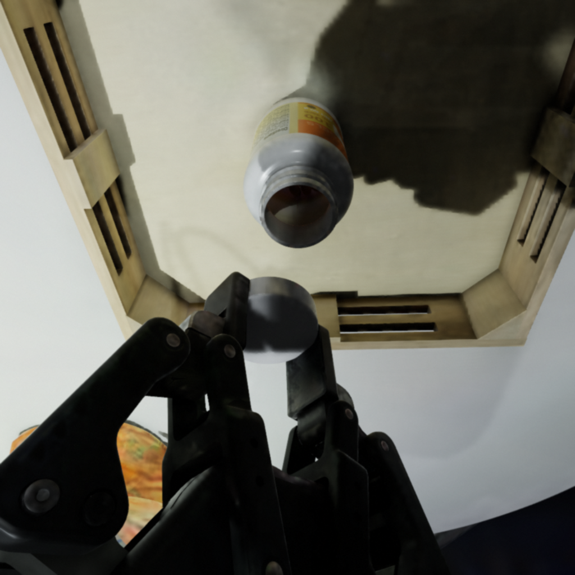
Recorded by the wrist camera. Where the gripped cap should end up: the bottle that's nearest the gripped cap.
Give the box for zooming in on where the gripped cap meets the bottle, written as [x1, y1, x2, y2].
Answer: [140, 140, 380, 380]
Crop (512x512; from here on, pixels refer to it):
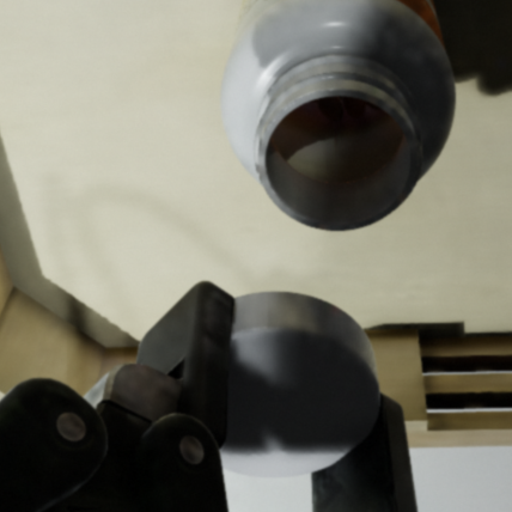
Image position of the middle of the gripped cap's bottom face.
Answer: [274, 370]
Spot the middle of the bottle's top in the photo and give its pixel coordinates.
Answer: [337, 164]
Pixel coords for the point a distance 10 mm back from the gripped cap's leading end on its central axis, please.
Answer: [275, 406]
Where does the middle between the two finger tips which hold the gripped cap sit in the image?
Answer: [276, 366]
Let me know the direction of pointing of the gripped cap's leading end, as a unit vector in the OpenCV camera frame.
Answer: [-0.05, -0.63, 0.78]
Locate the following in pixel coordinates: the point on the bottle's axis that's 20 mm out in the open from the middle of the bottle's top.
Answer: [338, 213]
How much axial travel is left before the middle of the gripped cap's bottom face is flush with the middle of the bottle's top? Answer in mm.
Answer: 39 mm
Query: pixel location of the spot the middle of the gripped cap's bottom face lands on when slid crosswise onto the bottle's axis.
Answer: [338, 269]
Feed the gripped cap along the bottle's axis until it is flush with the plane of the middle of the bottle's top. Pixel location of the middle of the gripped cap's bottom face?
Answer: [283, 258]
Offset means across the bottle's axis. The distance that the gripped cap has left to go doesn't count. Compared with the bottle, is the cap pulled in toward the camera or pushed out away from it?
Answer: Pushed out
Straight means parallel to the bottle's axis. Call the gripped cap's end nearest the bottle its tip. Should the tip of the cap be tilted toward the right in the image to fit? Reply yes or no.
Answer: yes
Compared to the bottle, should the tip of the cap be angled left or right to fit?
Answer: Right.
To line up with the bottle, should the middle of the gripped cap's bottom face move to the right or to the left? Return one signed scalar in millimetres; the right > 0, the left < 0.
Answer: 11
